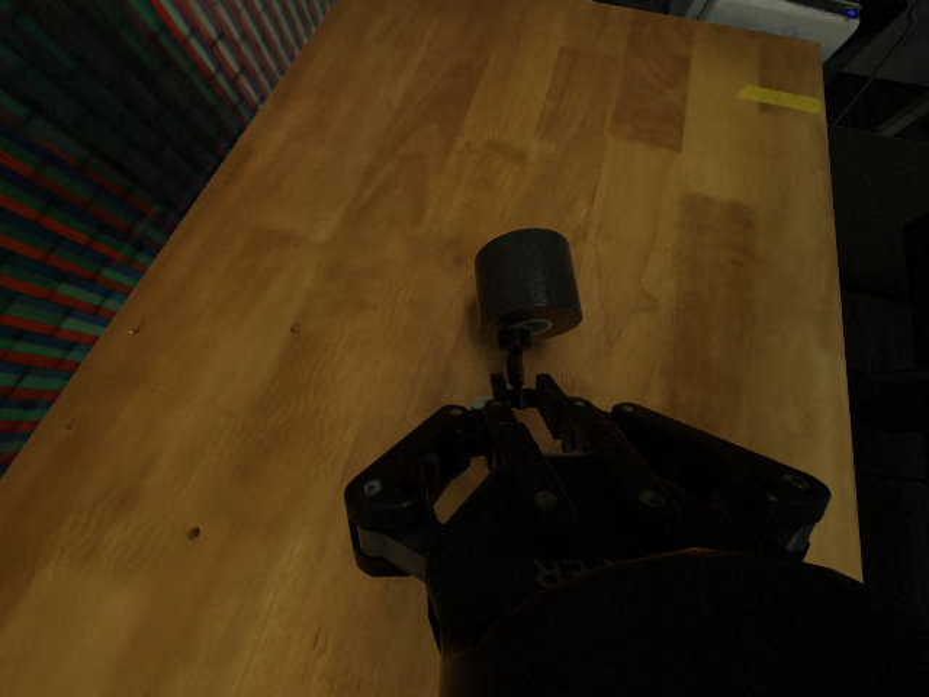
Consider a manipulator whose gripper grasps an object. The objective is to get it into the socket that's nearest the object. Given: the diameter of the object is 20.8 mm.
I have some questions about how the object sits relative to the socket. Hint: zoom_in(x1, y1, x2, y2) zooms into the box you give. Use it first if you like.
zoom_in(430, 280, 580, 430)
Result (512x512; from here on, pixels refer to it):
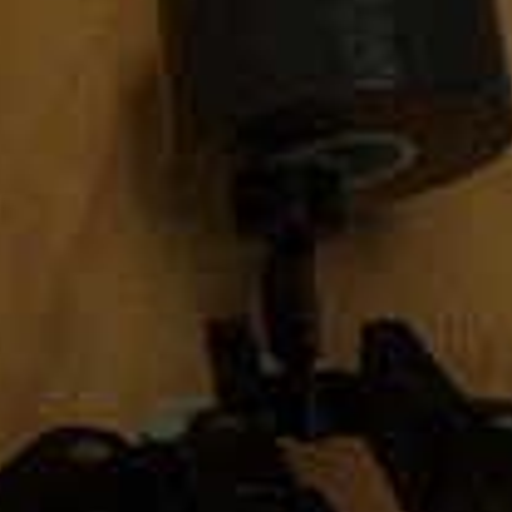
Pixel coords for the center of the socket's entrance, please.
(338, 163)
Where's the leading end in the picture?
(285, 180)
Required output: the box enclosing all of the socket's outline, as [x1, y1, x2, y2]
[276, 140, 402, 184]
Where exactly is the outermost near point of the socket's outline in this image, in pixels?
(337, 142)
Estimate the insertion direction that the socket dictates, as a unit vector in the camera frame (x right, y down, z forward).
[-0.06, -0.96, 0.27]
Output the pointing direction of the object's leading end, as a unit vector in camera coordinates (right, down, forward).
[-0.03, -0.96, 0.28]
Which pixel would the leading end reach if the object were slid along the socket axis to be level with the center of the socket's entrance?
(283, 167)
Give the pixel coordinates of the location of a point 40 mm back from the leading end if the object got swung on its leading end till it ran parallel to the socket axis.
(309, 391)
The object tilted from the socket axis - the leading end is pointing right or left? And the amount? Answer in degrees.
Right, 2°
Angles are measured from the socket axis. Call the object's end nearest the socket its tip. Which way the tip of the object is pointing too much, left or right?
It points too much to the right.
